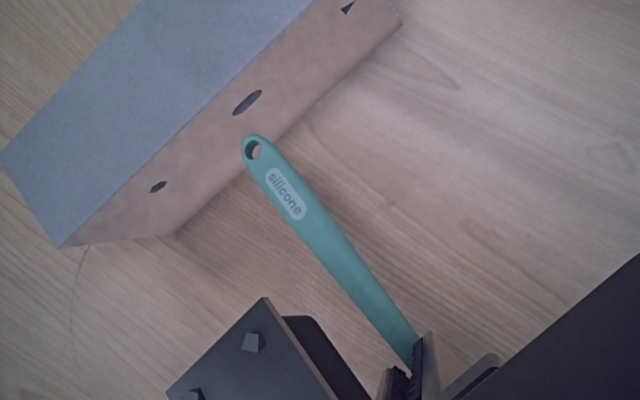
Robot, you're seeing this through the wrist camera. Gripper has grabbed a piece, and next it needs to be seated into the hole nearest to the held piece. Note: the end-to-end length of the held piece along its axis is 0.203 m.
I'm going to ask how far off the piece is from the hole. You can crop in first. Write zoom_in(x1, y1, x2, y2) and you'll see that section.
zoom_in(140, 40, 350, 250)
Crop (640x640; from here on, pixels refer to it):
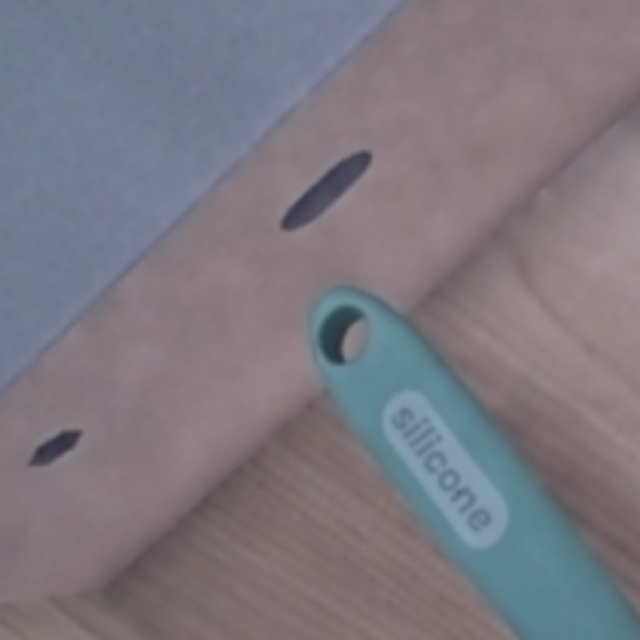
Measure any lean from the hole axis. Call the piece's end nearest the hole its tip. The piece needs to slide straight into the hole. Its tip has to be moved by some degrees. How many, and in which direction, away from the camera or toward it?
15 degrees, toward the camera.
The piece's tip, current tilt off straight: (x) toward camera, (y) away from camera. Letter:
y
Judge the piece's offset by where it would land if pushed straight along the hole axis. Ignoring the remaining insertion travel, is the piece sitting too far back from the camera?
No.
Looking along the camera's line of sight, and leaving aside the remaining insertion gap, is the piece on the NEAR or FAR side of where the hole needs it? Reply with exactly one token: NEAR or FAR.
NEAR
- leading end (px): (323, 299)
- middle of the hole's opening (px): (326, 191)
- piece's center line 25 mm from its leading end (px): (427, 431)
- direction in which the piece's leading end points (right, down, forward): [-0.57, -0.70, 0.43]
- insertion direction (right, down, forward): [-0.60, -0.78, 0.18]
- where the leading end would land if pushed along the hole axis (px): (263, 220)
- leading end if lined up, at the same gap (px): (385, 268)
